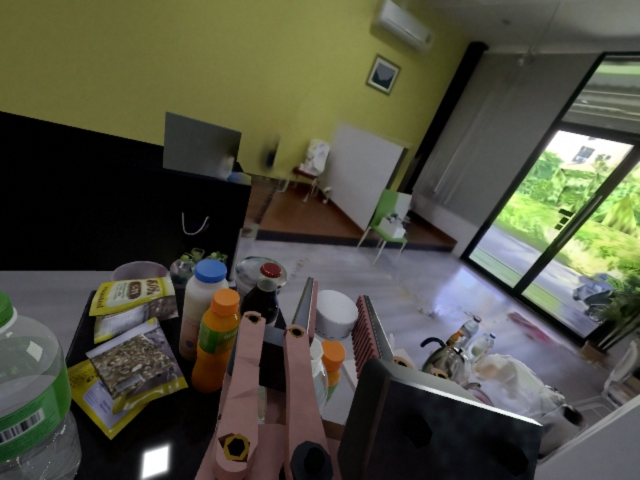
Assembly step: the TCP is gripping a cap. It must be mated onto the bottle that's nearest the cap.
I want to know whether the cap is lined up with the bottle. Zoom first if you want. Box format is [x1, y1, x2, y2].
[270, 280, 410, 420]
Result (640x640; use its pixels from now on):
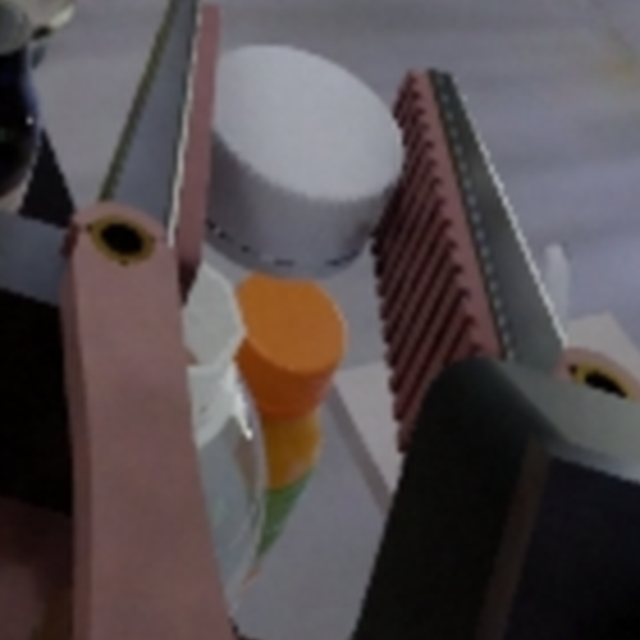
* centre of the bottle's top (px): x=171, y=308
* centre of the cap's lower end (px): x=269, y=192
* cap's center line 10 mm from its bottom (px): x=293, y=141
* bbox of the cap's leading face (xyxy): [166, 115, 369, 281]
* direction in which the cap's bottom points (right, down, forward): [-0.31, 0.85, 0.43]
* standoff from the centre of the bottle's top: 35.1 mm
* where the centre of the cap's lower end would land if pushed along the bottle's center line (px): x=193, y=350
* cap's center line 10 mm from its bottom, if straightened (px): x=293, y=141
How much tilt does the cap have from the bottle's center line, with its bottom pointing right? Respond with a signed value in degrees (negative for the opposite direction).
1
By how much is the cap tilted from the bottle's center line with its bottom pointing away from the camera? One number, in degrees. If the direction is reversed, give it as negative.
0
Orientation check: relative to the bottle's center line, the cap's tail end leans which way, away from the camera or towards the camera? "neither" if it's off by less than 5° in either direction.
neither
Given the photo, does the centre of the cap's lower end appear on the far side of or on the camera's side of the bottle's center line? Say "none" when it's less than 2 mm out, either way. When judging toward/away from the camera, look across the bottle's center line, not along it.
camera's side
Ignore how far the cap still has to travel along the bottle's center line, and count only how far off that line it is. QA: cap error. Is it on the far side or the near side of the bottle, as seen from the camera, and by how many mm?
Near side, 5.3 mm
